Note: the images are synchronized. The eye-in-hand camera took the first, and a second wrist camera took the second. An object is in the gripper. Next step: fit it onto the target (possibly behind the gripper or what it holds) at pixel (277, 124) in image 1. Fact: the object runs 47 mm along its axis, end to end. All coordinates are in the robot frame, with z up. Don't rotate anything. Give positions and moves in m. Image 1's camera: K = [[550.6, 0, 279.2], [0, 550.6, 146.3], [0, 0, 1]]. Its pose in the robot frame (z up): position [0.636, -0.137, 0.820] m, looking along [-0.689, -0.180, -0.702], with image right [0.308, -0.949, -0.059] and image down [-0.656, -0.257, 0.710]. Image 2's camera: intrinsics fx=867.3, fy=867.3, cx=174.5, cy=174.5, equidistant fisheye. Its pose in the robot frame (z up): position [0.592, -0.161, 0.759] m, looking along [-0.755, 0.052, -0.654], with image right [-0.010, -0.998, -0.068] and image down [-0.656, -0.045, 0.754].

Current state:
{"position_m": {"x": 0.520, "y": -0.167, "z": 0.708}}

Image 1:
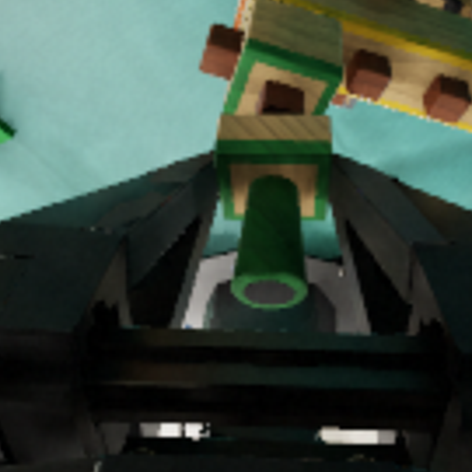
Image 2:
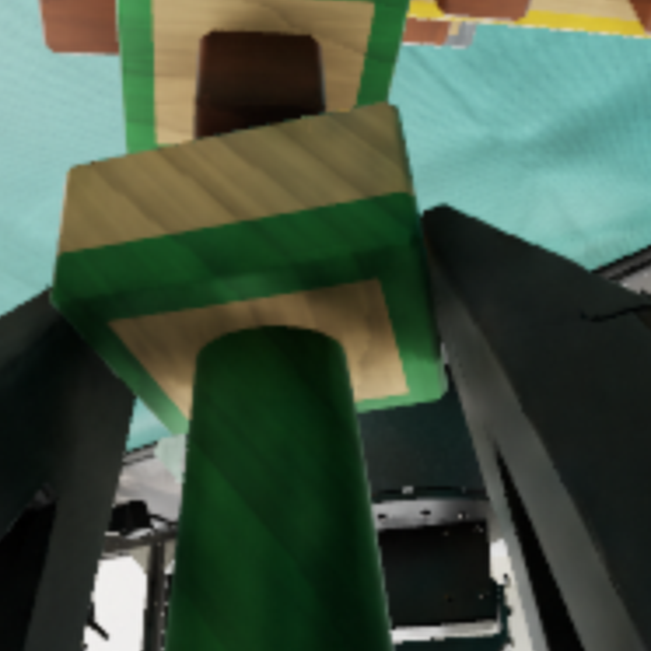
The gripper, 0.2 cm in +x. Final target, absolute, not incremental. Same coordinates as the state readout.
{"x": 0.522, "y": -0.167, "z": 0.708}
